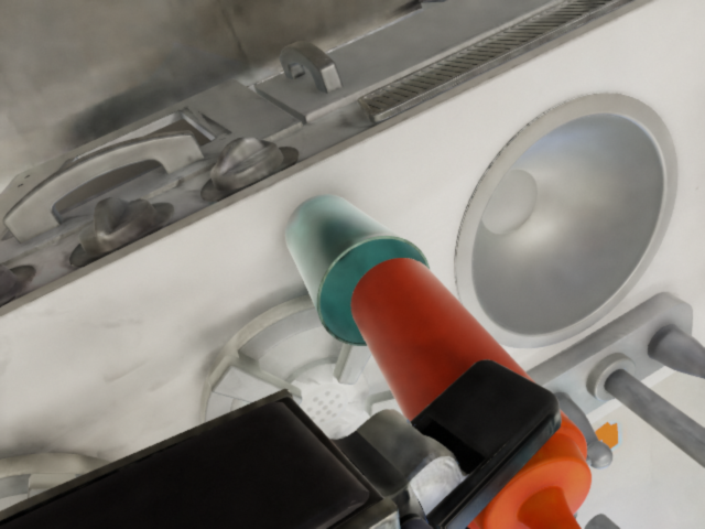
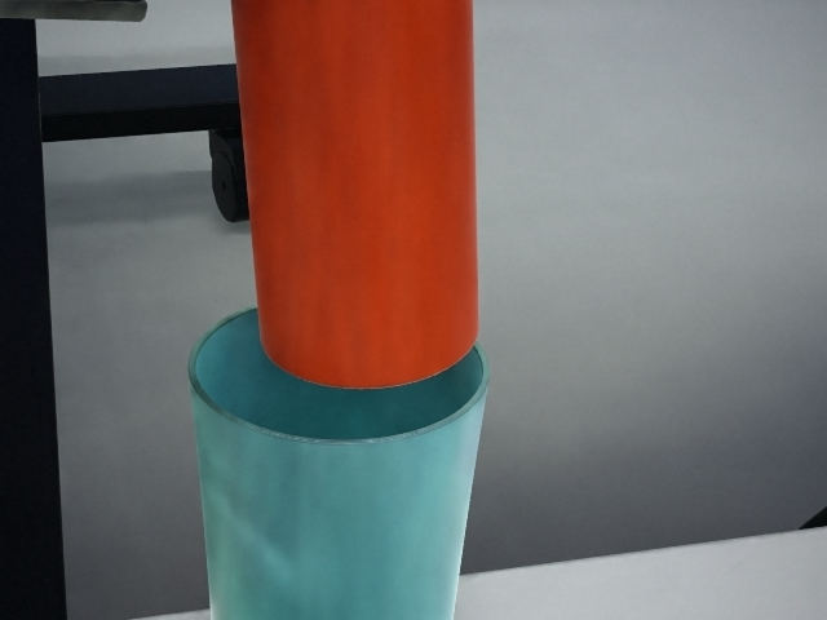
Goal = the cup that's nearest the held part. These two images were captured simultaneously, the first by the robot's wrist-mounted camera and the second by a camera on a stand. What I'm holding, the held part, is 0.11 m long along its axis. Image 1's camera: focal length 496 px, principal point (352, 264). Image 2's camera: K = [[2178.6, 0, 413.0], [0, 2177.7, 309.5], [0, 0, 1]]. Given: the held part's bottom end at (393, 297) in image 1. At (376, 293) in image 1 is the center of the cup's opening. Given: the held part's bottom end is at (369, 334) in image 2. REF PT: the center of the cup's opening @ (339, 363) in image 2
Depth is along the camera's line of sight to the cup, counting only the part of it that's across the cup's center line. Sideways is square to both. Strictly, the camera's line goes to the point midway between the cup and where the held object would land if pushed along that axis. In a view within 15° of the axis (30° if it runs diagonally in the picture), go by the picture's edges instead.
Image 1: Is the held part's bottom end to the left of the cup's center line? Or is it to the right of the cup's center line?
right
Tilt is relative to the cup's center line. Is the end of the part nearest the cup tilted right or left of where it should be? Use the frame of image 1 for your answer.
right
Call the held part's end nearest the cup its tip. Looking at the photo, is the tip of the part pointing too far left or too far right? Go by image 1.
It's pointing too far right.
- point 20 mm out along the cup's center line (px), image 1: (398, 320)
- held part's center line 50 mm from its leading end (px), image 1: (454, 383)
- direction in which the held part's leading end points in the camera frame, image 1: [-0.28, -0.44, 0.85]
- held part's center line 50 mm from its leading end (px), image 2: (354, 35)
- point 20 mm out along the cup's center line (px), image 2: (342, 249)
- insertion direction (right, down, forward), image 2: [-0.04, 0.88, 0.48]
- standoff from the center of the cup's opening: 5 mm
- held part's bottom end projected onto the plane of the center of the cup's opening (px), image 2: (368, 364)
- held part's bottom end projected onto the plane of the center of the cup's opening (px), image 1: (387, 291)
